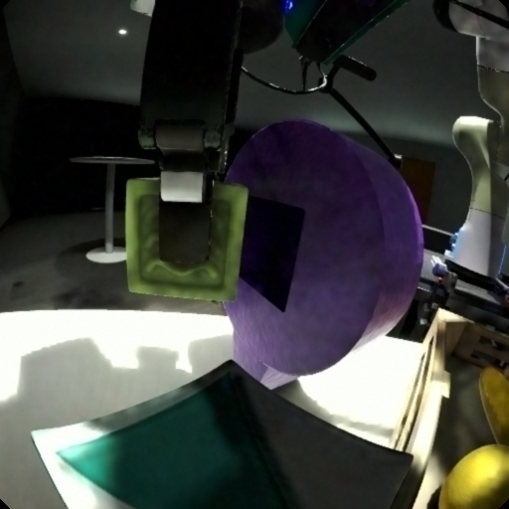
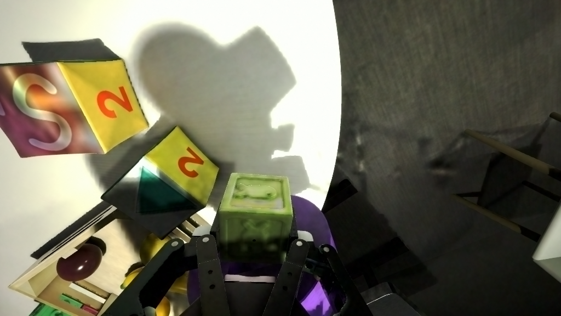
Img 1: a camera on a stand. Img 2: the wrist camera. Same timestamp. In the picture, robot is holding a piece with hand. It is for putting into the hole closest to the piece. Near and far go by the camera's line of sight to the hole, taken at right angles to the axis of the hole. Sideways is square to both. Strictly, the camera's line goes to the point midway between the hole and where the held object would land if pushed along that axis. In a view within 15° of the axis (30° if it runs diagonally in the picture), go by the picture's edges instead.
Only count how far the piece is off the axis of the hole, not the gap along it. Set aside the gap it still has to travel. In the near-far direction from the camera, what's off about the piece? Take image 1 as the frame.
It's too far from the camera.
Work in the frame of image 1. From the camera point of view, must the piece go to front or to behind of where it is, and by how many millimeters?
To front, 2.2 mm
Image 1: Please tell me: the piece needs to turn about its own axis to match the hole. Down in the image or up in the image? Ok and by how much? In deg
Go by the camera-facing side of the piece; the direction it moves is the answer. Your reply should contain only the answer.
0°
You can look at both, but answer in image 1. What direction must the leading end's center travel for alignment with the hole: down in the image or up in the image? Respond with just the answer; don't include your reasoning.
down
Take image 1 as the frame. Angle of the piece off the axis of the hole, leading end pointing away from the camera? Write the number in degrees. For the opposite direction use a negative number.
-25
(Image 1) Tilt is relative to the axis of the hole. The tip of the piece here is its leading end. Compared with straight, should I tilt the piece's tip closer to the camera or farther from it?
Farther from the camera.
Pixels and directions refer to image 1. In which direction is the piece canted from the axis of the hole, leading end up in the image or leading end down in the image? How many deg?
down, 6°
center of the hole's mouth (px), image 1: (264,248)
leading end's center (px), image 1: (239,234)
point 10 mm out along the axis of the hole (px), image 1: (249,248)
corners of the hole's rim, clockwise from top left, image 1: (247,194), (305,209), (284,313), (236,274)
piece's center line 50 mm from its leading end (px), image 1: (149,227)
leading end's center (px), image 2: (254,238)
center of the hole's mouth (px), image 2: (256,243)
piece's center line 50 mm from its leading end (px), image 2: (258,194)
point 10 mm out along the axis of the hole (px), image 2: (253,237)
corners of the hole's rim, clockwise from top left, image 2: (236,230), (281,216), (284,261), (227,276)
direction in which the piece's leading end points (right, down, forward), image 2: [-0.11, 0.89, 0.44]
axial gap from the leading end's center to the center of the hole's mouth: 14.8 mm
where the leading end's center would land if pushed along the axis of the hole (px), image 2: (260,248)
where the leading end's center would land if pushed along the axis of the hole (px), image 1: (261,235)
